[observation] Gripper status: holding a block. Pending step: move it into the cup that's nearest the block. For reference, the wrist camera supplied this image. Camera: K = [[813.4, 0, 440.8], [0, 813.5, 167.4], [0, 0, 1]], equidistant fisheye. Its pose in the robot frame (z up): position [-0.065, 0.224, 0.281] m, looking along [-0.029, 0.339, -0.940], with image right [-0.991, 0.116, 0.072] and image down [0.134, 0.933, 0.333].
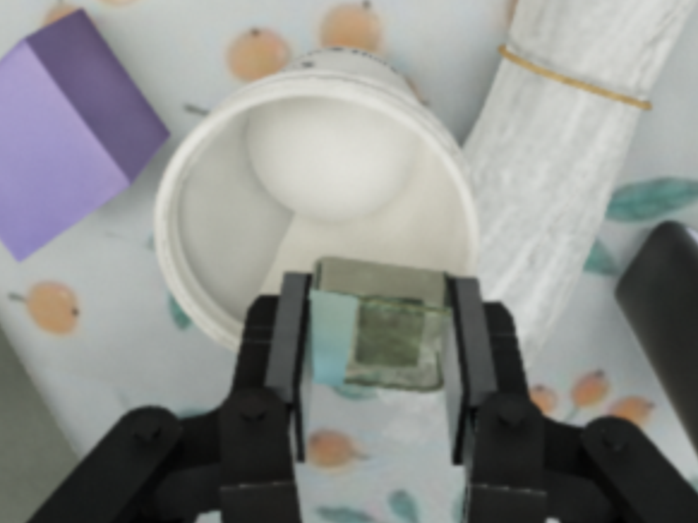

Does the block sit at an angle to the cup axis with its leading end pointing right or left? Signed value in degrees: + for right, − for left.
0

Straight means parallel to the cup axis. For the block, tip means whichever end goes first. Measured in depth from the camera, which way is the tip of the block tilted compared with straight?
Toward the camera

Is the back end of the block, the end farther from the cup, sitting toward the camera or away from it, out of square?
Away from it

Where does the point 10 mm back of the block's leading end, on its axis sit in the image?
(380, 334)

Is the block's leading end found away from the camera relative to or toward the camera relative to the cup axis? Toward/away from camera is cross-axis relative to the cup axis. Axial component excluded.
Away

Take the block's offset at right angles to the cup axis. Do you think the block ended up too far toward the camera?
No

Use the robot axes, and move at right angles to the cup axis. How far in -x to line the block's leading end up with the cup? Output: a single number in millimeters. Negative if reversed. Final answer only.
-13

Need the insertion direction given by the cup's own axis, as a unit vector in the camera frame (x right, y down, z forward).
[-0.07, -0.33, 0.94]

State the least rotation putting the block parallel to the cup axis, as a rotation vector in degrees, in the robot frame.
[9, -2, 0]

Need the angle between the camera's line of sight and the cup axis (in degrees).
25

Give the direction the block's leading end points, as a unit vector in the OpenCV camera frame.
[-0.05, -0.49, 0.87]

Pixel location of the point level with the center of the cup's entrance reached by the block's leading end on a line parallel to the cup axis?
(380, 297)

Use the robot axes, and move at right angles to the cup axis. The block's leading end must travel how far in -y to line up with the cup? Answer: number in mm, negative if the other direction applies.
15

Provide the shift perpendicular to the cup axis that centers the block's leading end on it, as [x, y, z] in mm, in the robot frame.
[12.8, -15.3, 0.0]

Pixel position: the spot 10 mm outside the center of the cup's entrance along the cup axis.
(312, 265)

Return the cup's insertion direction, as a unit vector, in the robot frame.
[0.00, 0.00, -1.00]

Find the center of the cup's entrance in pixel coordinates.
(315, 245)

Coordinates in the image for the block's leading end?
(381, 306)

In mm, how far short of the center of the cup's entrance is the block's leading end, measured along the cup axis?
4 mm
